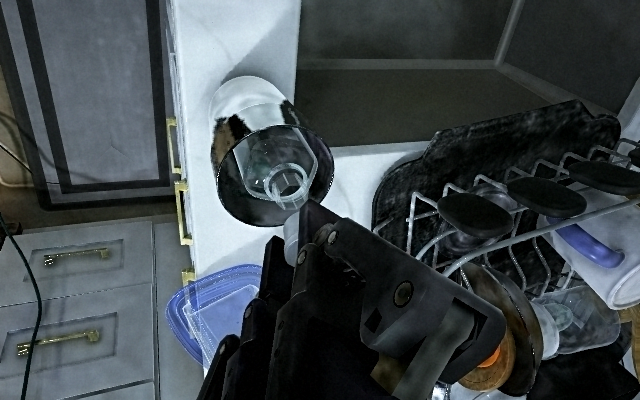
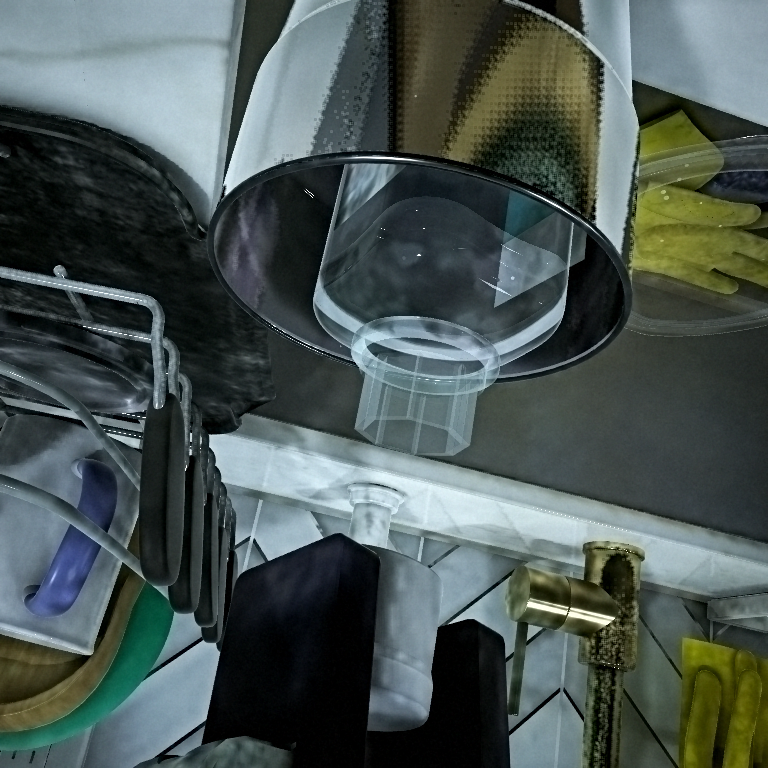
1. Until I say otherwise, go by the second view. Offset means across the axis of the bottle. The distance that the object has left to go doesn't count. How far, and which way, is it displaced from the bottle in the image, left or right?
3 mm left

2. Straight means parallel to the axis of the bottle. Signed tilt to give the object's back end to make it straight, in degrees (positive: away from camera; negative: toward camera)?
+12.0°

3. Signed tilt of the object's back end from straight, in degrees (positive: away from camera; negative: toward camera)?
-12.0°

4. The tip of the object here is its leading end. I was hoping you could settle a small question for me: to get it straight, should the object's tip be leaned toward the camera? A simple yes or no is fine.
Yes
